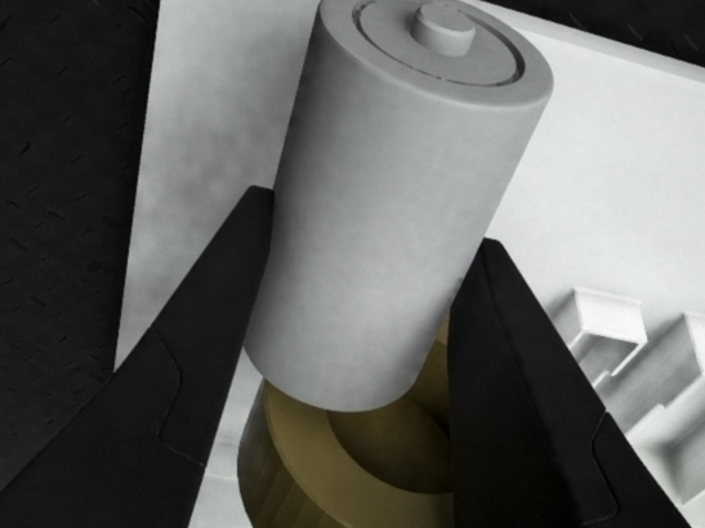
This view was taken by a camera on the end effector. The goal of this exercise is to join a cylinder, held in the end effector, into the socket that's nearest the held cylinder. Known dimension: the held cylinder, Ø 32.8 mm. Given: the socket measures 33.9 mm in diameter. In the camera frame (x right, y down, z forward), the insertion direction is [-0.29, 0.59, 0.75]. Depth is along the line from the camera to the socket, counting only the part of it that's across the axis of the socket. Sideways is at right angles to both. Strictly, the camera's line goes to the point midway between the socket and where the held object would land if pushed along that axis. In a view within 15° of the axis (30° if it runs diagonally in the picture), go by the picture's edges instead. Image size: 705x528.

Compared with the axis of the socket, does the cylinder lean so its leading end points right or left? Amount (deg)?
Right, 4°
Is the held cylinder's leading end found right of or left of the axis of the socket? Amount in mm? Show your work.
Leading end at (330, 342), socket at (414, 407)
Gap along the axis ≈ 4.1 mm
Pushed straight in, it lands at (324, 355)
Its miss has a component of 103.9 px left
Scale that way ≈ 5.54 px/mm
Offset = 103.9 / 5.54 = 18.8 mm
Answer: Left, 18.8 mm
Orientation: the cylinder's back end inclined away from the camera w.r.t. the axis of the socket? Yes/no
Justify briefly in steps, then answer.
If it were straight, the cylinder would be seen about 39° from end-on
It's seen about 47° from end-on
Its back end leans 47 - 39 = 8° away from the camera, so its leading end points toward the camera
Answer: Yes
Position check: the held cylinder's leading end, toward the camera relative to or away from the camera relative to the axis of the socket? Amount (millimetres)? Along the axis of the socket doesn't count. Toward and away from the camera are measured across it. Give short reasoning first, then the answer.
Leading end at (330, 342), socket at (414, 407)
Gap along the axis ≈ 4.1 mm
Pushed straight in, it lands at (324, 355)
Its miss has a component of 1.5 px away from the camera
Scale that way ≈ 4.36 px/mm
Offset = 1.5 / 4.36 = 0.3 mm
Answer: Away, 0.3 mm
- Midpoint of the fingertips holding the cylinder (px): (384, 226)
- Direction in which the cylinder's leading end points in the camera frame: [-0.27, 0.70, 0.66]
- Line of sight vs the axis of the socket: 38°
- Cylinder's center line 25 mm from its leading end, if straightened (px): (372, 249)
